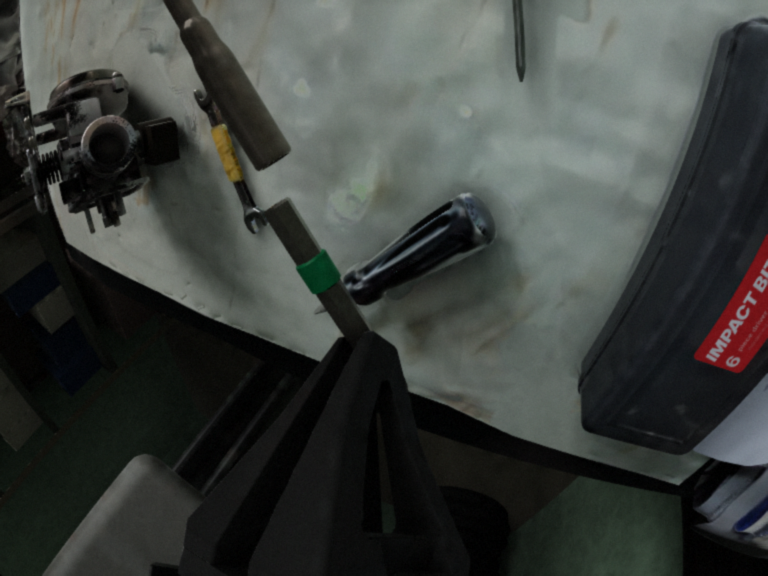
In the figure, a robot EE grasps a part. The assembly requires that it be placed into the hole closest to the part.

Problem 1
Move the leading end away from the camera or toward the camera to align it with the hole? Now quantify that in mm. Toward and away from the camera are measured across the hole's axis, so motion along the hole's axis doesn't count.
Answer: Unclear from this view: somewhere between 2 mm away and 20 mm away. I'd look again from closer, or from another side.
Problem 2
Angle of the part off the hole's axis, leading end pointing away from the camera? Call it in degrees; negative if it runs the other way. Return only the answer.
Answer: 0
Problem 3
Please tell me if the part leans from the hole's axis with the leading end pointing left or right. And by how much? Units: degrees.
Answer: right, 1°
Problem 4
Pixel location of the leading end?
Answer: [275, 204]
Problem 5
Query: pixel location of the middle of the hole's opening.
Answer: [275, 161]
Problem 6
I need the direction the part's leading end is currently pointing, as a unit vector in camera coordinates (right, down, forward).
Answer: [-0.48, -0.80, -0.36]
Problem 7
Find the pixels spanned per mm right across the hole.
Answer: 3.4
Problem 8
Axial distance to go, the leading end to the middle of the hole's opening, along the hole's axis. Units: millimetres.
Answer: 11 mm
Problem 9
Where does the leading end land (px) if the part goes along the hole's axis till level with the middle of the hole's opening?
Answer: [255, 172]
